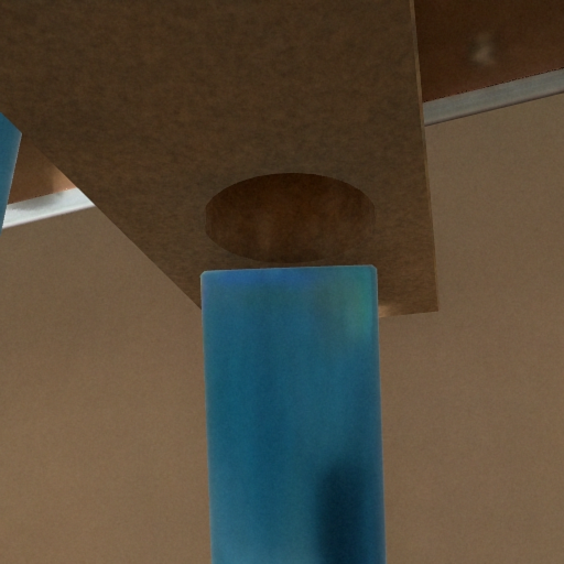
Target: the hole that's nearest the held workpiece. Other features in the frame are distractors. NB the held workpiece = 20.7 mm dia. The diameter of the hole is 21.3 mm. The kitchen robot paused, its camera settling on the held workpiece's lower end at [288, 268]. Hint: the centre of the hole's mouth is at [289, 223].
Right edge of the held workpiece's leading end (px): [375, 264]
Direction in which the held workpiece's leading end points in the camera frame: [-0.04, -1.00, -0.02]
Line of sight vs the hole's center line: 59.4°
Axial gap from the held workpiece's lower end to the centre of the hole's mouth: 0.6 cm
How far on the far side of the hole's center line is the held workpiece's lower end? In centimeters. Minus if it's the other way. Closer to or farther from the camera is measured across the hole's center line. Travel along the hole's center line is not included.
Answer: 0.0
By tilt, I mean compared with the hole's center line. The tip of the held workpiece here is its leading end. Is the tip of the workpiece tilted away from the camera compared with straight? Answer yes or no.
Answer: no
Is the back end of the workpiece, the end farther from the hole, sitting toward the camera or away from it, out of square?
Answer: Away from it
